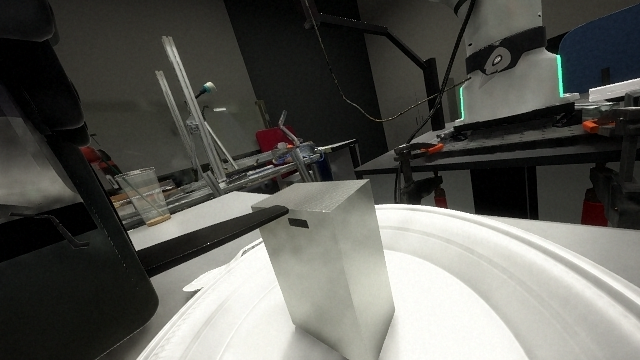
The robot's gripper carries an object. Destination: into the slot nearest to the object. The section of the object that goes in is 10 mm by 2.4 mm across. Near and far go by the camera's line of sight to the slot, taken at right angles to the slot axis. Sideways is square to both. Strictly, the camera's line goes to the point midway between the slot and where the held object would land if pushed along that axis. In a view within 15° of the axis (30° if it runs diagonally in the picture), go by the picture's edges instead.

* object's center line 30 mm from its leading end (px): (206, 239)
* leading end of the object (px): (284, 208)
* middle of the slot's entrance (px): (297, 222)
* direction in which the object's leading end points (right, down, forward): [0.62, -0.19, 0.76]
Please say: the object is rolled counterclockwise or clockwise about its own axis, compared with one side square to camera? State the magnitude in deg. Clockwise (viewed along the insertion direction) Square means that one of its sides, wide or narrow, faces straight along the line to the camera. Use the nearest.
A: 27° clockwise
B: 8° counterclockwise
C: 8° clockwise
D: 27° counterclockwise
A
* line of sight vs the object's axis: 53°
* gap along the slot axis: 0.24 cm
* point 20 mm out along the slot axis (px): (258, 251)
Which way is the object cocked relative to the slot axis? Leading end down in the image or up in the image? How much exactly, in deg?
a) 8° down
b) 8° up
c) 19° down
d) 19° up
a
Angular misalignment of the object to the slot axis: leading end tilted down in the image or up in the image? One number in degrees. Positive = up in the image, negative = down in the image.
-8
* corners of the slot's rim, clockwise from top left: (287, 217), (306, 219), (309, 228), (289, 225)
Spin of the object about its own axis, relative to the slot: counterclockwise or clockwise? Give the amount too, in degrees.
clockwise, 10°
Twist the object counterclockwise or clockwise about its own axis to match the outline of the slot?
counterclockwise
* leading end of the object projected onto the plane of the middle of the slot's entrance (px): (288, 205)
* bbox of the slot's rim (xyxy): [287, 217, 309, 228]
